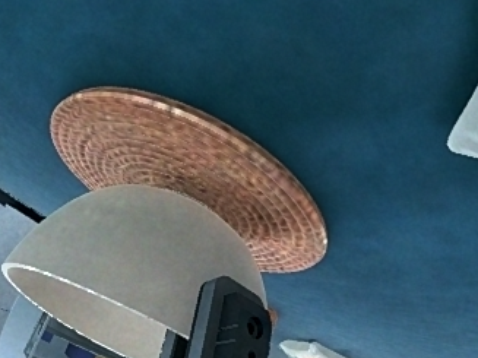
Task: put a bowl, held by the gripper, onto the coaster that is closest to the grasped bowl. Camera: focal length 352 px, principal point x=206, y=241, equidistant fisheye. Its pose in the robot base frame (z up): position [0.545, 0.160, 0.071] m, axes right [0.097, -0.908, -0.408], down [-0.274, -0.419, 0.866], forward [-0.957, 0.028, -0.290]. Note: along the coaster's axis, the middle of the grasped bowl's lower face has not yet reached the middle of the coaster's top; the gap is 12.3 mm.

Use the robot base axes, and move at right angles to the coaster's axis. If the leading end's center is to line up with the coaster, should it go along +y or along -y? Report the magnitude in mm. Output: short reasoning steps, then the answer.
Move right ≈ -6.0 mm, along [-0.14, -0.99, 0.00]
Move farther from the camera ≈ 13.3 mm, along [-0.99, 0.14, 0.00]
y: -6.0 × -0.99 + 13.3 × 0.14 = 7.8 mm
Final answer: +y, 7.8 mm
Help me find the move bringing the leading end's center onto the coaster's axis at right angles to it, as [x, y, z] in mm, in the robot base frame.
[-12.3, 7.8, 0.0]
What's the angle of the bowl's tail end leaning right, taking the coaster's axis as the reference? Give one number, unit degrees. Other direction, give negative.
1
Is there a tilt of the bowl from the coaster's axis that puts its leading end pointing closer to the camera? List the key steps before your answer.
If it were straight, the bowl would be seen about 72° from end-on
It's seen about 61° from end-on
Its tail end leans 72 - 61 = 11° closer to the camera, so its leading end points farther from the camera
Final answer: No
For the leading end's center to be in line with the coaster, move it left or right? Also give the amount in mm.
Left, 6.0 mm
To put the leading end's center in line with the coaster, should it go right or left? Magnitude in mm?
Left, 6.0 mm
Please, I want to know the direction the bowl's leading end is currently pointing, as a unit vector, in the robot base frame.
[-0.20, 0.04, -0.98]
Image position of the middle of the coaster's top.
x=176, y=205
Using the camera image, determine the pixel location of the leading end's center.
x=180, y=223
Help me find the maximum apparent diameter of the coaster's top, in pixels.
304 px
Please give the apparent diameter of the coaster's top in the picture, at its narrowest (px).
118 px
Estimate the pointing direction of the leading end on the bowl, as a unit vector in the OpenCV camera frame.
[0.35, -0.81, 0.48]
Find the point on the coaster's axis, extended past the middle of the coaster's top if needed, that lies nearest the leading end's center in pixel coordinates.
x=166, y=225
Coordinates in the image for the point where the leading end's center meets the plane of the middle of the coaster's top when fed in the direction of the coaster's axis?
x=190, y=202
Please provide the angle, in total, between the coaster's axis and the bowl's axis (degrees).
12 degrees
